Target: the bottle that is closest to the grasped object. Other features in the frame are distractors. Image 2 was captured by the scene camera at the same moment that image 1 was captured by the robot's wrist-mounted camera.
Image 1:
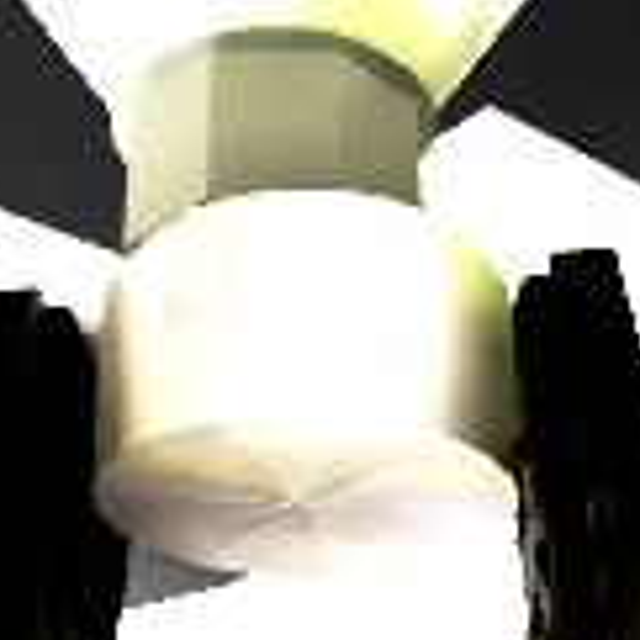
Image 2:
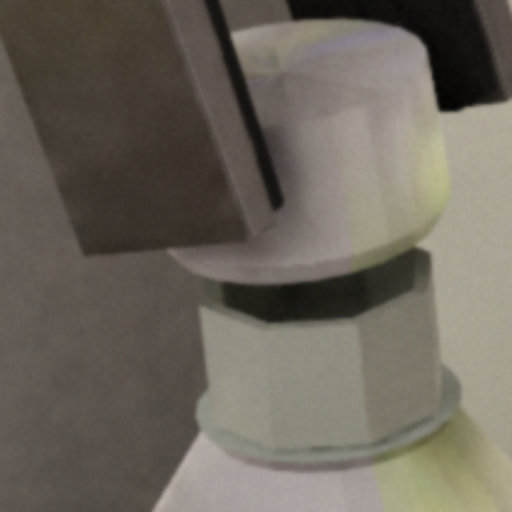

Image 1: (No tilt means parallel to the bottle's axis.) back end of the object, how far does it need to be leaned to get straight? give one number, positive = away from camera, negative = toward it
+3°

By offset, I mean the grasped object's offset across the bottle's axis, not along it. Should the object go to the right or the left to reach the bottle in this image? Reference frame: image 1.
The left

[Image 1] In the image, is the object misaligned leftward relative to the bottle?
No

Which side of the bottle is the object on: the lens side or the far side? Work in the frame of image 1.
the lens side

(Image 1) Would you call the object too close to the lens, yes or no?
Yes

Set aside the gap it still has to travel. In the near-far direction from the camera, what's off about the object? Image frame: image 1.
It's too near the camera.
